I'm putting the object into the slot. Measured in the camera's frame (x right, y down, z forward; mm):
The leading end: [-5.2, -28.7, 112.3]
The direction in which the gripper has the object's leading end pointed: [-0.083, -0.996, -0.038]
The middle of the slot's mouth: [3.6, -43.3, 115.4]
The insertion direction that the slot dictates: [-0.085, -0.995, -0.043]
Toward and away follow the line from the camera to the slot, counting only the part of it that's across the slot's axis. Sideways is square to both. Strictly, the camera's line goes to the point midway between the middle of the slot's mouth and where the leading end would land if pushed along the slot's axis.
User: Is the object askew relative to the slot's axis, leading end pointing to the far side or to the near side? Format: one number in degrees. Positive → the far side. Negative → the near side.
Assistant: 0
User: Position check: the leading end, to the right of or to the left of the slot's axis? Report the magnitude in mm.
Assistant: left, 10.0 mm
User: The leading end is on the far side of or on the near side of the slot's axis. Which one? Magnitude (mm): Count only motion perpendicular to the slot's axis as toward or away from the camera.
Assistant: near side, 3.8 mm
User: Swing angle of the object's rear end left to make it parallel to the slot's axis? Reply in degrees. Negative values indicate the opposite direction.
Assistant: 0
